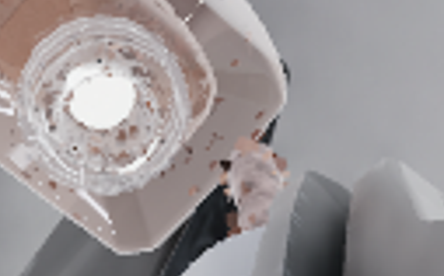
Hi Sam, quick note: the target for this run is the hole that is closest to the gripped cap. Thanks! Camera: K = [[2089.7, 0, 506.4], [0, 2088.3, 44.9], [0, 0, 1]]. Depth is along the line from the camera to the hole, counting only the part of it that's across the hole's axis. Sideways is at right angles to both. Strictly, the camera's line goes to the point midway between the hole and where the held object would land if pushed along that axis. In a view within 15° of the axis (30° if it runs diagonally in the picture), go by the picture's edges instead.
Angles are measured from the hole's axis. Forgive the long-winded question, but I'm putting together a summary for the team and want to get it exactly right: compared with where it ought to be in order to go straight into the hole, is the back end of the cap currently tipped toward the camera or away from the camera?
Away
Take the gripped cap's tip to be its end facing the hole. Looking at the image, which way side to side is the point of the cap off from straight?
Right
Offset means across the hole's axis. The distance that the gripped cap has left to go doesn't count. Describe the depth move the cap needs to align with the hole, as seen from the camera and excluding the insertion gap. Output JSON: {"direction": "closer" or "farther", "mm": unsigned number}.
{"direction": "closer", "mm": 4.2}
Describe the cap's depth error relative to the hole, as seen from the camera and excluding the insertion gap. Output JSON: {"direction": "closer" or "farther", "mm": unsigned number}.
{"direction": "farther", "mm": 4.2}
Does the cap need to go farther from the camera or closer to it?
Closer to the camera, by 4.2 mm.
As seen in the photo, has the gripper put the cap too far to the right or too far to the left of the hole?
It has put it too far to the right.
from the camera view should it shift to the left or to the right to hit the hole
to the left
